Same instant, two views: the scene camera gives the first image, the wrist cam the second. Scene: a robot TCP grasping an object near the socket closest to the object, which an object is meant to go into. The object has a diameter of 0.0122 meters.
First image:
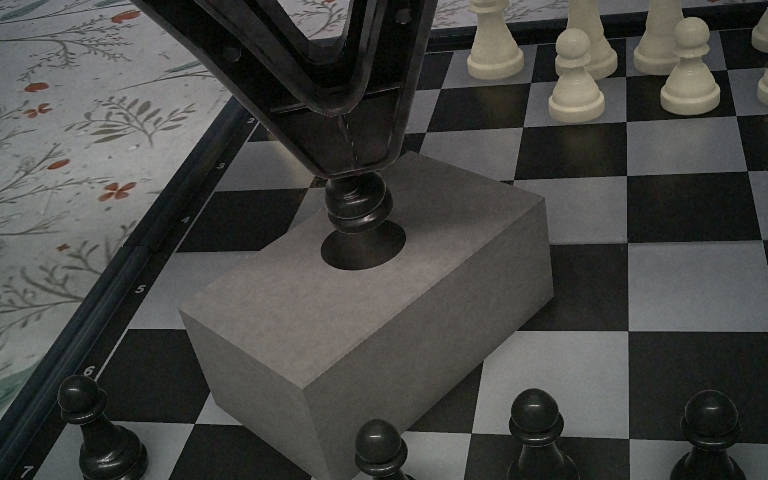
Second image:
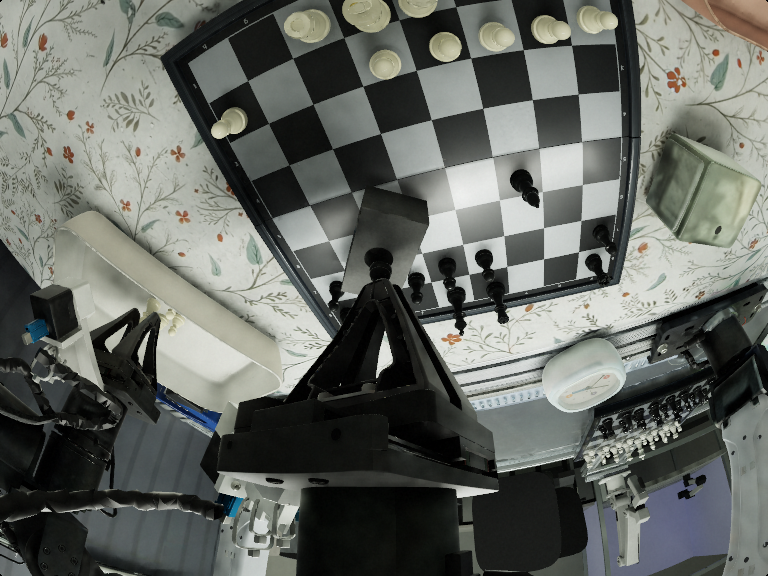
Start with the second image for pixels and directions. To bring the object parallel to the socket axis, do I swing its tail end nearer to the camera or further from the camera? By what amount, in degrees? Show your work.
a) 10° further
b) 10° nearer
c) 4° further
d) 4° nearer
Leading end at (380, 268)
10 mm back along its center line: (378, 282)
If it were straight, that would be at (379, 280)
The difference has a component of 2.3 px further from the camera
At about 1.38 px/mm, that's 2.3 / 1.38 = 1.7 mm
Its tail end leans asin(1.7 / 10) = 10° that way, so its leading end points nearer to the camera
=> b
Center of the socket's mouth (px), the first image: (363, 243)
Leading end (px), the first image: (362, 211)
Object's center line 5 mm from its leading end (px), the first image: (353, 191)
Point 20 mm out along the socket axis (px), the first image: (341, 153)
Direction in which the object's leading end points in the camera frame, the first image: [0.30, 0.71, 0.63]
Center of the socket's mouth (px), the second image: (378, 259)
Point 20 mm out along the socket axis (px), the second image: (376, 283)
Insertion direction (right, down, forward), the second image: [0.05, -0.70, 0.72]
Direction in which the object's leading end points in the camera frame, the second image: [0.11, -0.80, 0.59]
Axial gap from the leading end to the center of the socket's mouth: 7.7 mm
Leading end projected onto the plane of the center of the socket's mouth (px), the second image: (381, 259)
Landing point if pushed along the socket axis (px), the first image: (370, 245)

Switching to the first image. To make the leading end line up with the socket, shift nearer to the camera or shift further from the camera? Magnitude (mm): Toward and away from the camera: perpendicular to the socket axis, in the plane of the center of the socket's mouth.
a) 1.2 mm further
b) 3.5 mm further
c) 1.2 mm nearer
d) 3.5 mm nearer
a
